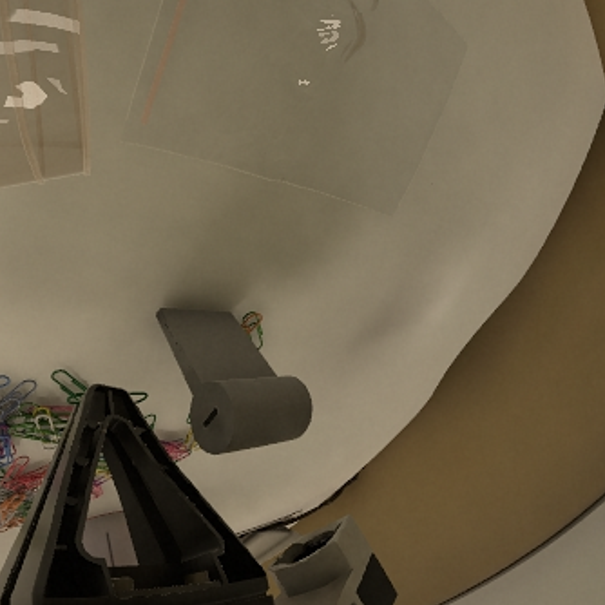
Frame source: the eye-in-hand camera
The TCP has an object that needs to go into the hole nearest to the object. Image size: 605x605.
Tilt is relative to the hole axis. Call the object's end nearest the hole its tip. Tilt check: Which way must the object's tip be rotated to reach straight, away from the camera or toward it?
The tip must be rotated 8° toward the camera.
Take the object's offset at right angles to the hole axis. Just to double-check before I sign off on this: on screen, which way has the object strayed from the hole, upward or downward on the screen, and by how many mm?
Upward, 8 mm
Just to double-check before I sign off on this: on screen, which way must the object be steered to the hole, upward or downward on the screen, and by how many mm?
Downward, 8 mm
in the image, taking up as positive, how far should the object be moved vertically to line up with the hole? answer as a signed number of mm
-8 mm
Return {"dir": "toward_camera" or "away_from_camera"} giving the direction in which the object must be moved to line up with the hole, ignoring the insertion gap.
{"dir": "toward_camera"}
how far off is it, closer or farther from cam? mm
farther, 24 mm
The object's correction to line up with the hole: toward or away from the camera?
Toward
